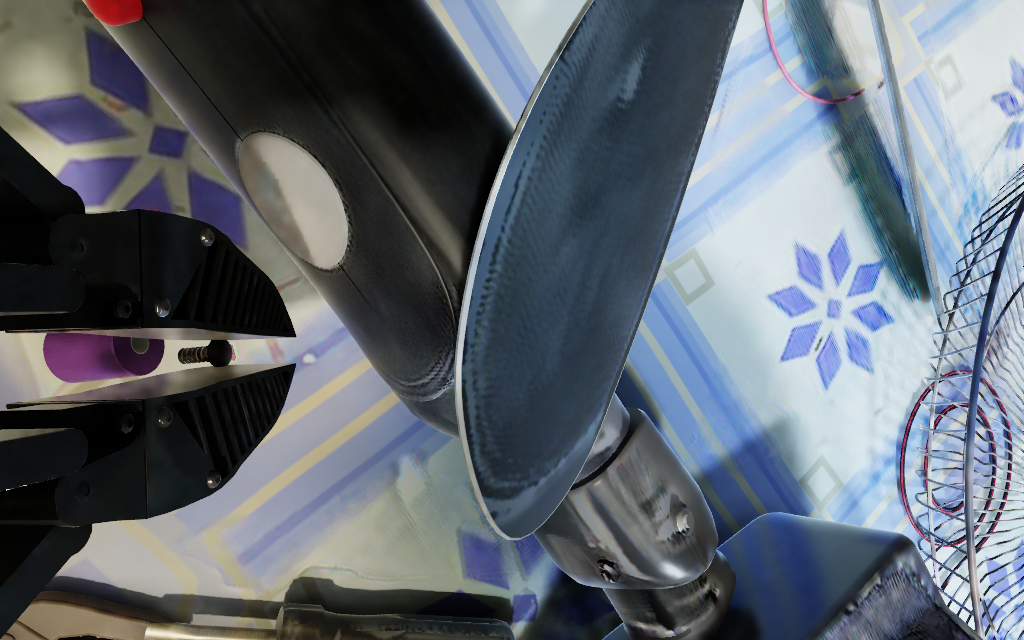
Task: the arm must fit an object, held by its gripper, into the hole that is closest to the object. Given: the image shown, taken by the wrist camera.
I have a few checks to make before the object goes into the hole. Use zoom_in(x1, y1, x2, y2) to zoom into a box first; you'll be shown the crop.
zoom_in(100, 290, 260, 450)
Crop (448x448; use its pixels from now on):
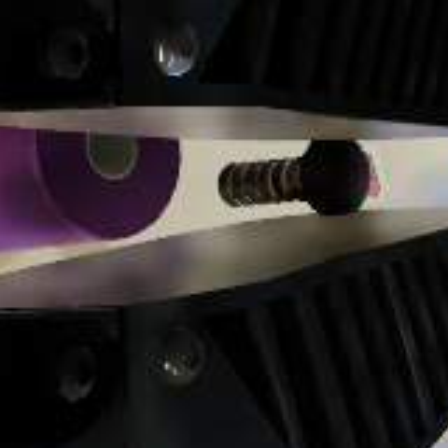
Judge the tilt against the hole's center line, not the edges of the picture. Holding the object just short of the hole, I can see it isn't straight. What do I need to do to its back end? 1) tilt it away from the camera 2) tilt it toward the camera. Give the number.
1
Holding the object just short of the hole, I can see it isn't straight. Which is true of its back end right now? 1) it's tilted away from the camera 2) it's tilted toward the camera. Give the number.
2
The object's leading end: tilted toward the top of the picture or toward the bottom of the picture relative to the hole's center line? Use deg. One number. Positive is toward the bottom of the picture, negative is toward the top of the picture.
-1
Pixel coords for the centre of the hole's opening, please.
(112, 146)
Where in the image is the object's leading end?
(218, 186)
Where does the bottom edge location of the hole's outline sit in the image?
(115, 176)
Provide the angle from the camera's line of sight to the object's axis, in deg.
47
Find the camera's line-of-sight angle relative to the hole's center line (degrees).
47
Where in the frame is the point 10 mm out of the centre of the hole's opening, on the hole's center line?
(195, 136)
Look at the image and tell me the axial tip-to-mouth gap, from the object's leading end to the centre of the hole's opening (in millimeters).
12.3
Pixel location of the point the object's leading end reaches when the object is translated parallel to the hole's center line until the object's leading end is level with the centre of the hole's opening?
(115, 198)
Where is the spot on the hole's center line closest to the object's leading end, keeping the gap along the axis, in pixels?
(215, 134)
